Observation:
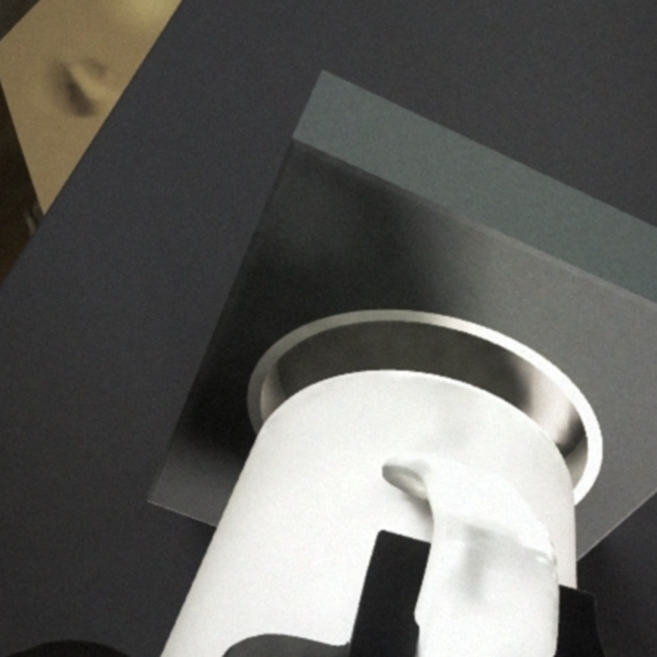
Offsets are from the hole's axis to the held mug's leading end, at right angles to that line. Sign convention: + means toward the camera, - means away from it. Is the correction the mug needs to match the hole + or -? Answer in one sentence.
The correction is +.
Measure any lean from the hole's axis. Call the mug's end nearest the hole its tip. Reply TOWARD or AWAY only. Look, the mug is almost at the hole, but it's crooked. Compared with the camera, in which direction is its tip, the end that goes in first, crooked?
AWAY
